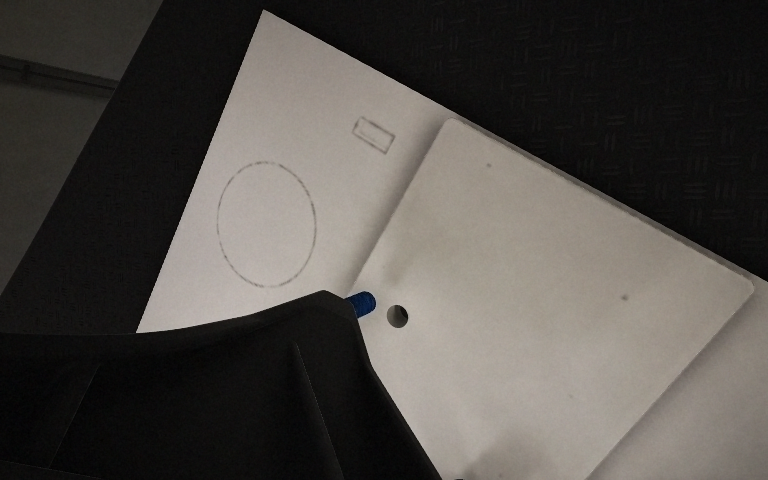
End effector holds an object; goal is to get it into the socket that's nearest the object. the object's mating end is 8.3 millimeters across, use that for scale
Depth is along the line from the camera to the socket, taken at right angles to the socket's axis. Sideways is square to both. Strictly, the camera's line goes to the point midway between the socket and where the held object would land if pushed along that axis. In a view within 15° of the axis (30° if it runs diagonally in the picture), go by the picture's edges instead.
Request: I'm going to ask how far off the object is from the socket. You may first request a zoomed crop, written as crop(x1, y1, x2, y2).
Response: crop(320, 240, 430, 350)
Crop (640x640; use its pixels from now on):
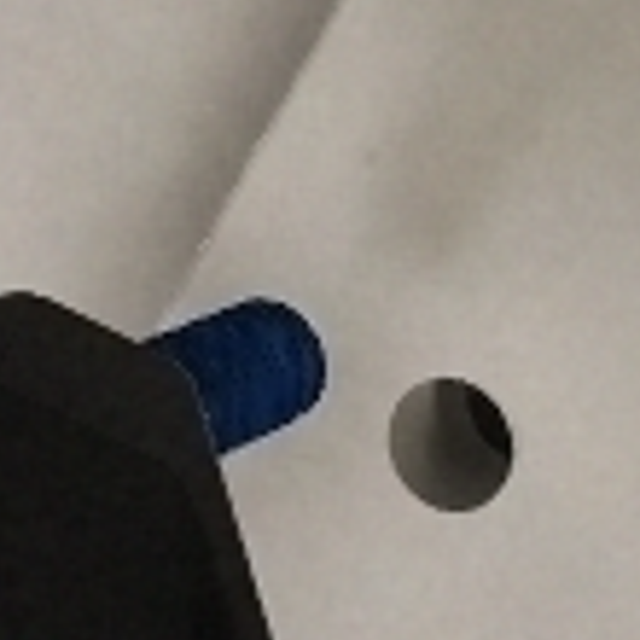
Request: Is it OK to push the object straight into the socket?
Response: No. Tilt the object's rear end 4.2° to the near side, pivoting on its leading end. Move the object 10.1 mm toward the bottom of the picture and 2.4 mm to the near side. Then push it straight in.
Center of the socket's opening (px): (448, 445)
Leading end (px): (270, 360)
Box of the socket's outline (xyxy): [388, 379, 510, 510]
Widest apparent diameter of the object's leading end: 130 px
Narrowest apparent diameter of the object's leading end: 107 px
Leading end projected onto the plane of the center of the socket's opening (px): (352, 324)
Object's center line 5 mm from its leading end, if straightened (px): (233, 376)
